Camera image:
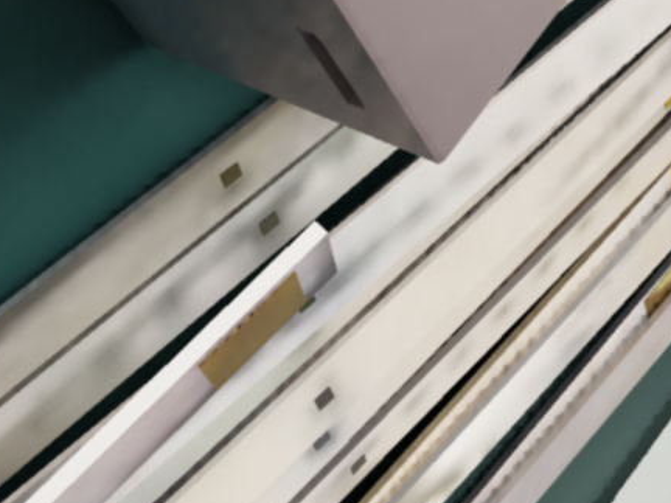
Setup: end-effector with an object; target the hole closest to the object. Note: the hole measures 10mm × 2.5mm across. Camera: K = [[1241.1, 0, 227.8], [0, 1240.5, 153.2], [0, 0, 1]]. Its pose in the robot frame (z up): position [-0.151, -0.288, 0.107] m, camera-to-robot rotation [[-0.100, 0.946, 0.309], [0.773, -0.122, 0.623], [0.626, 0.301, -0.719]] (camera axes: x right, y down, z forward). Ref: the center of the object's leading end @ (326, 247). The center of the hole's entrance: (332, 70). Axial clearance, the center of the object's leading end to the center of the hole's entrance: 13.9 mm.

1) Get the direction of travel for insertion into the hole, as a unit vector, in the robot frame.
[-0.71, 0.71, 0.00]
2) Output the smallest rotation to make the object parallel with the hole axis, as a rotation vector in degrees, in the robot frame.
[-5, -5, 4]
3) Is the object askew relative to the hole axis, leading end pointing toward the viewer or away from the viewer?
toward
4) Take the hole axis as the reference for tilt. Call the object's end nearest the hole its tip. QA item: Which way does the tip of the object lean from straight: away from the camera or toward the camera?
The tip leans 2.2° toward the camera.
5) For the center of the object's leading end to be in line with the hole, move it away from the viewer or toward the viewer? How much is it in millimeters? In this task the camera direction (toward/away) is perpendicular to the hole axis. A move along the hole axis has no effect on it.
8 mm away
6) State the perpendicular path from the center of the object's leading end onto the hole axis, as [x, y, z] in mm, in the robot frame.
[0.1, 0.1, -11.5]
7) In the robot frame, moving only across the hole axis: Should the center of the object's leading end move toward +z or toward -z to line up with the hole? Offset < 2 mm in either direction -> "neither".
-z
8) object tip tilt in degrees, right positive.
7.5
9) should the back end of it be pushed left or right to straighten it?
right
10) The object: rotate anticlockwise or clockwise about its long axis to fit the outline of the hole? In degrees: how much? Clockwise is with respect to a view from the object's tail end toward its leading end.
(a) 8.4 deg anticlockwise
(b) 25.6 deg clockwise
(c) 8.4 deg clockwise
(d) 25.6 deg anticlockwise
d
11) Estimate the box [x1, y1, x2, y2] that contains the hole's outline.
[296, 28, 367, 111]
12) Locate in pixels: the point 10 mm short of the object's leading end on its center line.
(230, 342)
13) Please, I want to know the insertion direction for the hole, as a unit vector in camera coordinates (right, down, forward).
[0.62, -0.76, 0.22]
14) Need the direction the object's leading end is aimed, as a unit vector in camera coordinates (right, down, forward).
[0.72, -0.68, 0.17]
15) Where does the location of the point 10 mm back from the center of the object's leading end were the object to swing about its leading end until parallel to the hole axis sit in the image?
(244, 354)
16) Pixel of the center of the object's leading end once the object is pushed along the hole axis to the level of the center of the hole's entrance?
(435, 107)
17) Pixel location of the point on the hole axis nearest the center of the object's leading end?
(230, 197)
